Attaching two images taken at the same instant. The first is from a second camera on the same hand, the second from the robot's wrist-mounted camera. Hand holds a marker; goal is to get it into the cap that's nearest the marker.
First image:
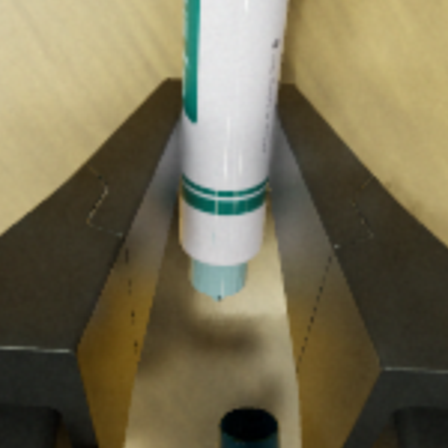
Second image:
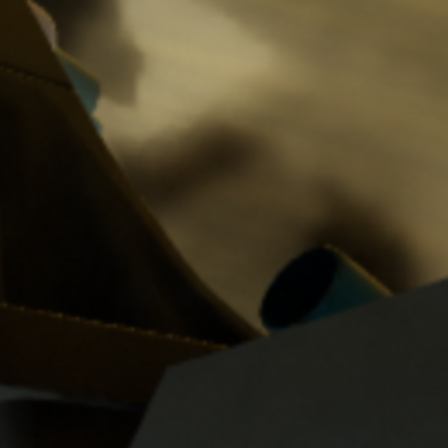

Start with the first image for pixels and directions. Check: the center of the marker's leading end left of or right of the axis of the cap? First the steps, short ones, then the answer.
Leading end at (217, 299), cap at (248, 424)
Gap along the axis ≈ 30.0 mm
Pushed straight in, it lands at (221, 419)
Its miss has a component of 27.7 px left
Scale that way ≈ 4.44 px/mm
Offset = 27.7 / 4.44 = 6.2 mm
Answer: left

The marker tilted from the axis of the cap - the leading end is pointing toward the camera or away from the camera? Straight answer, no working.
away
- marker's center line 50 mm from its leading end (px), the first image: (229, 84)
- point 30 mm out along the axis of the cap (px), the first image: (246, 302)
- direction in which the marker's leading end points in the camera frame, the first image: [-0.03, 0.86, 0.52]
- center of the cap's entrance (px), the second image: (298, 288)
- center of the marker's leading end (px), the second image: (98, 137)
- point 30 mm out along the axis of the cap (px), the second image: (128, 125)
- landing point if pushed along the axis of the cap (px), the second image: (264, 294)

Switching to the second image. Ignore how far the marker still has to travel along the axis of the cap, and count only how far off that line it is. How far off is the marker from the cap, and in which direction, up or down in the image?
3.5 mm down

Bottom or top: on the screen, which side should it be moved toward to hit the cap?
top
